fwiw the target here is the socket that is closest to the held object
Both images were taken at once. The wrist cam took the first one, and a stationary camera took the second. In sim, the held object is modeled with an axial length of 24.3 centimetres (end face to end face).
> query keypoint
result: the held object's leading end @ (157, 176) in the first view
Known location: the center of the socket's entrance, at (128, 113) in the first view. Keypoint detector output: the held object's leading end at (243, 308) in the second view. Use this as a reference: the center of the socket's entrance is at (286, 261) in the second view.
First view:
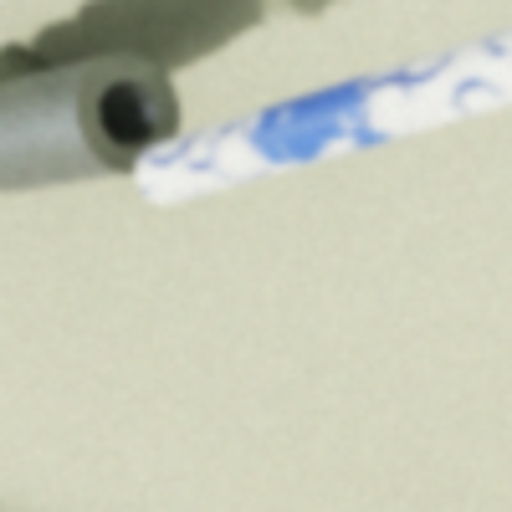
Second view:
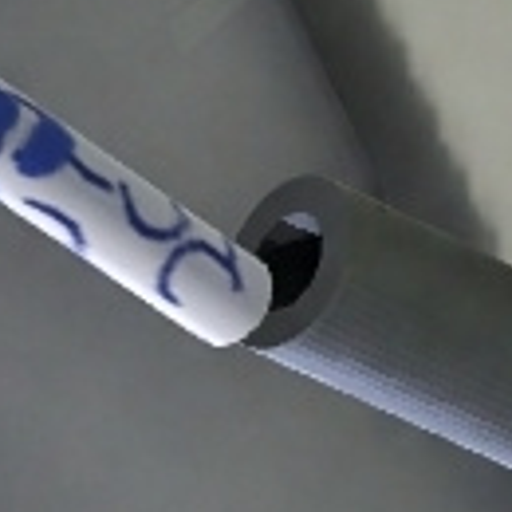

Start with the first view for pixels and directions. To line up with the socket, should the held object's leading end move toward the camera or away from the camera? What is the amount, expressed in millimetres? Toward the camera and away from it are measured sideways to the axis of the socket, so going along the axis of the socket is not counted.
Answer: away, 1 mm

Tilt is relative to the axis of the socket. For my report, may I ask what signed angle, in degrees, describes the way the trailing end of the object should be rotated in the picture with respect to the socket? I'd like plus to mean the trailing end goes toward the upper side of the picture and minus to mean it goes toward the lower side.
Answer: -5°

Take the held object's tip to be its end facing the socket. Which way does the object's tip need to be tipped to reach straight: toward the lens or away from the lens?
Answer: Away from the lens, by 7°.

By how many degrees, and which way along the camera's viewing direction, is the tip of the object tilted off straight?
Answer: 7° toward the camera

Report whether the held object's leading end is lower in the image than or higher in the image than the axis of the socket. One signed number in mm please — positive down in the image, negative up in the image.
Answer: 8
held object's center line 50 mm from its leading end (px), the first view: (434, 90)
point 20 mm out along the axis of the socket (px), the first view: (211, 96)
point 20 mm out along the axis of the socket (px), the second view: (89, 169)
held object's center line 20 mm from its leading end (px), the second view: (56, 179)
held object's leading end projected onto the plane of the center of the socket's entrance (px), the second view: (309, 339)
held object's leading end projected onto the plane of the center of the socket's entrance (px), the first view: (130, 180)
